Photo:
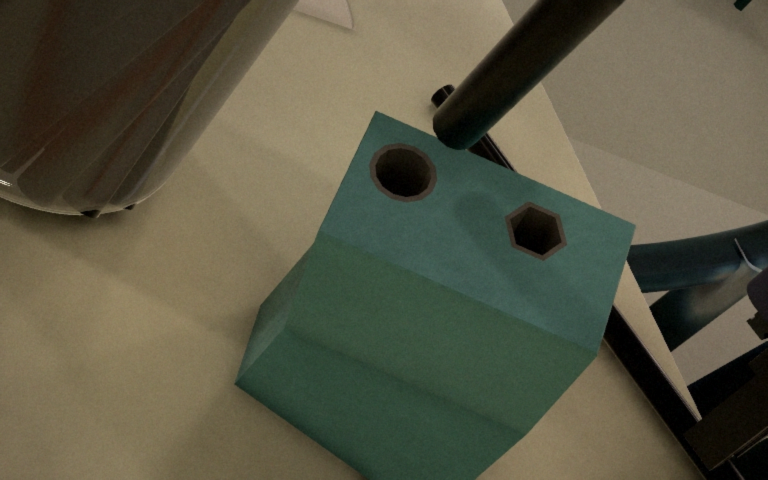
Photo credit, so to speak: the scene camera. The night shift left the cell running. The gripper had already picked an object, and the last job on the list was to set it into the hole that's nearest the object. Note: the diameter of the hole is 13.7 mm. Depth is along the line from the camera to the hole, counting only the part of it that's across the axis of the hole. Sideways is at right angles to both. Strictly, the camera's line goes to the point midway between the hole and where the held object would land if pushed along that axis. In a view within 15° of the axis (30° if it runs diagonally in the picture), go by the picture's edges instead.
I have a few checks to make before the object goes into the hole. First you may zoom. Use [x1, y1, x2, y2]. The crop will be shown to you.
[260, 0, 580, 320]
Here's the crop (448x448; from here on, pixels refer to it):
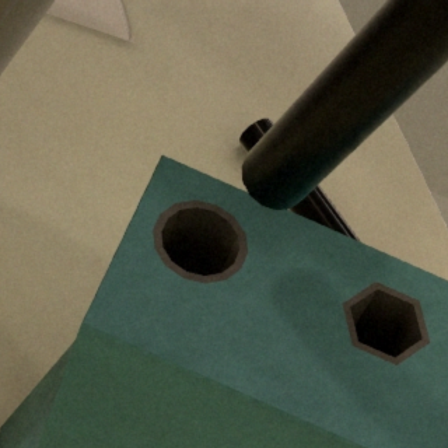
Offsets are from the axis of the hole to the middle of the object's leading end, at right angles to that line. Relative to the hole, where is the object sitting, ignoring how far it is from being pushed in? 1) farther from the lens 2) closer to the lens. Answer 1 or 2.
1
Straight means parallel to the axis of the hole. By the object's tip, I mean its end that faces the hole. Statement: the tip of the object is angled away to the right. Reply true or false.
false
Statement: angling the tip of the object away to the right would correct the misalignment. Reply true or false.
true
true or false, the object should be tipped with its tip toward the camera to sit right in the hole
true
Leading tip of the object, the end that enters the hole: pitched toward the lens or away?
Away
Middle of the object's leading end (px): [274, 176]
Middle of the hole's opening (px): [200, 241]
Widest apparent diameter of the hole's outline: 80 px
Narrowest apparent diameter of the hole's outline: 65 px
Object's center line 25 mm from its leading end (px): [336, 114]
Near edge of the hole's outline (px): [186, 271]
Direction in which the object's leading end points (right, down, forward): [-0.31, 0.29, 0.91]
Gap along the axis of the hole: 19.4 mm
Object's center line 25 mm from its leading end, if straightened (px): [319, 82]
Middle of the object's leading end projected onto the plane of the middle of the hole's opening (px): [244, 240]
